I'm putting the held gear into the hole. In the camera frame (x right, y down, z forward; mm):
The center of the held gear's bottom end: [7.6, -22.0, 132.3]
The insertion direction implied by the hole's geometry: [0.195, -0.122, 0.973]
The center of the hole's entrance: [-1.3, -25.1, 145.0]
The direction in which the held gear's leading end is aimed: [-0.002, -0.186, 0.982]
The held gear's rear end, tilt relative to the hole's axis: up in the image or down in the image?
Down
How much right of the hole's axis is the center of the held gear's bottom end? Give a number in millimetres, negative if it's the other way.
+11
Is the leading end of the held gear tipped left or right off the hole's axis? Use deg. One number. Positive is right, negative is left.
-11
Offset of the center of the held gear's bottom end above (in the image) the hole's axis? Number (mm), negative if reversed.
-2
